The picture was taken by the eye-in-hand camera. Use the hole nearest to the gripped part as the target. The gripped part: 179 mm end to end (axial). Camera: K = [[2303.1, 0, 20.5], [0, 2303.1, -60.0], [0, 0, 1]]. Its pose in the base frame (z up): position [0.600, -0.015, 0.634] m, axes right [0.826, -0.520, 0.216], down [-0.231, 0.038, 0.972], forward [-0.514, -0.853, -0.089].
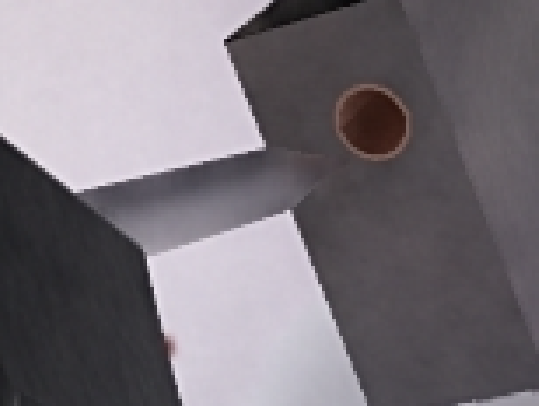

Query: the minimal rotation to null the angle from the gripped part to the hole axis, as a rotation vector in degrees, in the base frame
[14, -2, 9]

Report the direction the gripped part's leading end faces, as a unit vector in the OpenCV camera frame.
[0.39, 0.01, 0.92]

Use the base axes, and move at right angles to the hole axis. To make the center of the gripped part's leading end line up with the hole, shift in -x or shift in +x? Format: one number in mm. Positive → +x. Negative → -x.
3.0

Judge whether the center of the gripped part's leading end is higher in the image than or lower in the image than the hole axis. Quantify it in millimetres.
Lower, 2.1 mm

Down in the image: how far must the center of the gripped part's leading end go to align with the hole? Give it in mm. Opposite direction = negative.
-2.1

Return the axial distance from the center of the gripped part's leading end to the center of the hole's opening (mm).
6.1 mm

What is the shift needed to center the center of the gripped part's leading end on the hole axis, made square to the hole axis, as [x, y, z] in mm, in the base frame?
[3.0, 0.3, -1.1]

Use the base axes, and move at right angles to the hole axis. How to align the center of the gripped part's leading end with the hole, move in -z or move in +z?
-z

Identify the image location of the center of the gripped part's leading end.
(317, 167)

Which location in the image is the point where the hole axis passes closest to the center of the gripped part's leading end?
(347, 147)

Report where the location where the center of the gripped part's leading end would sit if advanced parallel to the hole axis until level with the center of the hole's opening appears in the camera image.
(343, 141)

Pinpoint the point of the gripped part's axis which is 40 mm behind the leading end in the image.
(146, 216)

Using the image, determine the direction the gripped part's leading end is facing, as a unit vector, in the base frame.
[-0.16, -0.99, 0.02]

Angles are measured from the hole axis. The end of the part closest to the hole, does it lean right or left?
It leans left.

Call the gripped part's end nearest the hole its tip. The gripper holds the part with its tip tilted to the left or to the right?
The tip is tilted to the left.

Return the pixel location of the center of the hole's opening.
(372, 122)

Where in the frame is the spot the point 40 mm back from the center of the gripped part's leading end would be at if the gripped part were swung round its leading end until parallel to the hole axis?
(103, 383)

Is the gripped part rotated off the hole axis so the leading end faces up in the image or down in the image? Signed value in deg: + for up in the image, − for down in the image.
-17

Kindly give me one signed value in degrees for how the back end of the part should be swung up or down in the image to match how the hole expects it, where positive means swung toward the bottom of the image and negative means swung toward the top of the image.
+17°

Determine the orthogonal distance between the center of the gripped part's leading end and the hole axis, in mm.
3.2 mm
